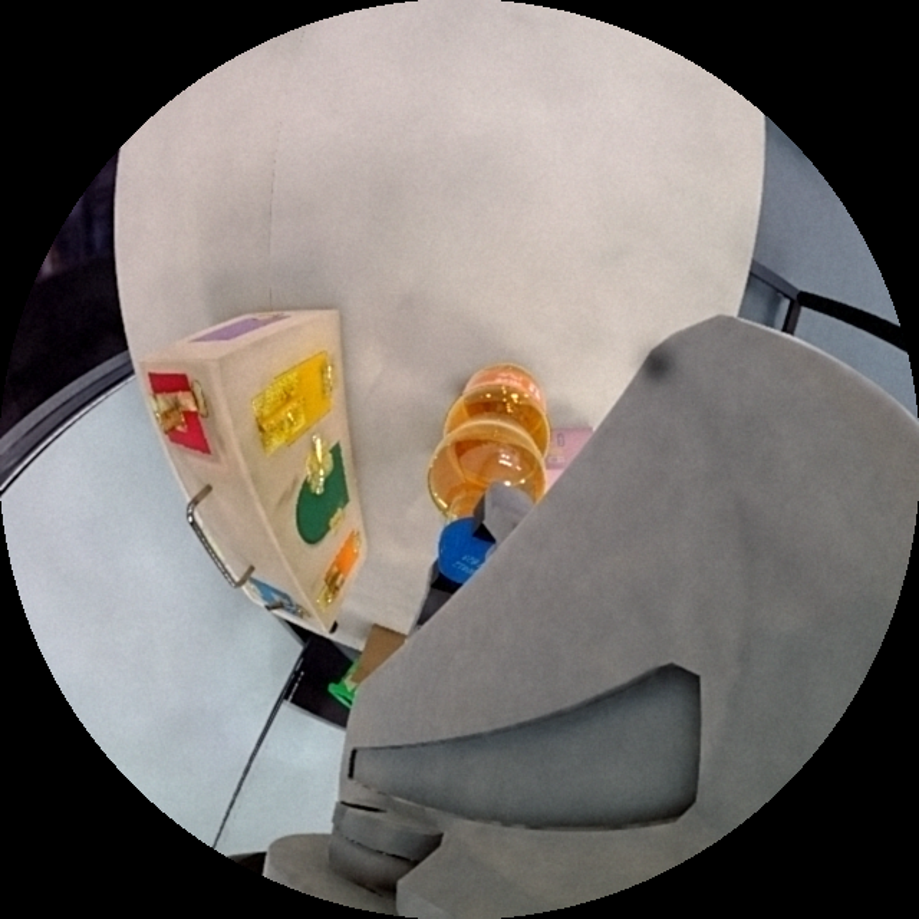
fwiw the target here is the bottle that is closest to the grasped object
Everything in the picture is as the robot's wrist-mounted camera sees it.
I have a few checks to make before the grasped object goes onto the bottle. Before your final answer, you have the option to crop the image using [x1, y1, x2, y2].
[410, 460, 560, 610]
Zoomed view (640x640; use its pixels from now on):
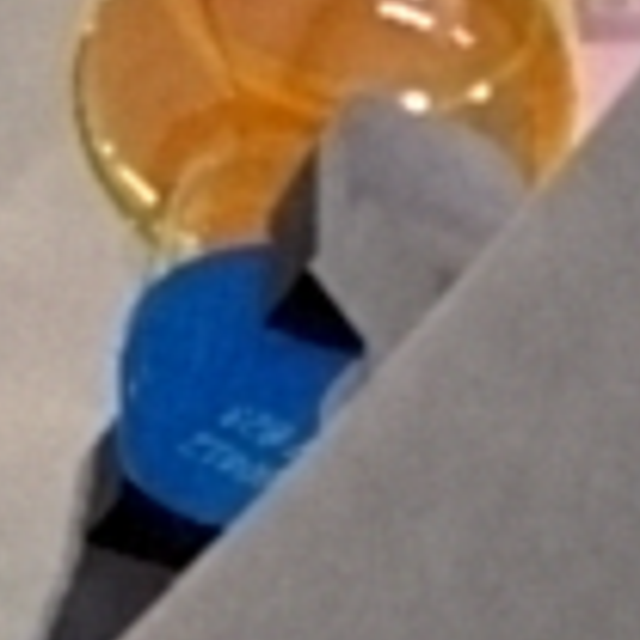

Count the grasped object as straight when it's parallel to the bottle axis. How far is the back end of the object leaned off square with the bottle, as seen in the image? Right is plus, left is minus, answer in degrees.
13°

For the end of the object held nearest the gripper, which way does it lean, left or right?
right

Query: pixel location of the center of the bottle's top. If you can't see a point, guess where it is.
(273, 303)

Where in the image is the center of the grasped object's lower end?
(268, 337)

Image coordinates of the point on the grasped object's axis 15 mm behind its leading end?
(276, 464)

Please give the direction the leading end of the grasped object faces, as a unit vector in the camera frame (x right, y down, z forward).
[-0.01, -0.57, 0.82]

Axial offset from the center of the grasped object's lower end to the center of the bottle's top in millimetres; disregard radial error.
4.4 mm

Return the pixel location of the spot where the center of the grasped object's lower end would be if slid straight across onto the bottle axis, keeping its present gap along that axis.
(265, 335)

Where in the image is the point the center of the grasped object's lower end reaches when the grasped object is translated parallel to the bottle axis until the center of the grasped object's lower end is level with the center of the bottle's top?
(276, 305)
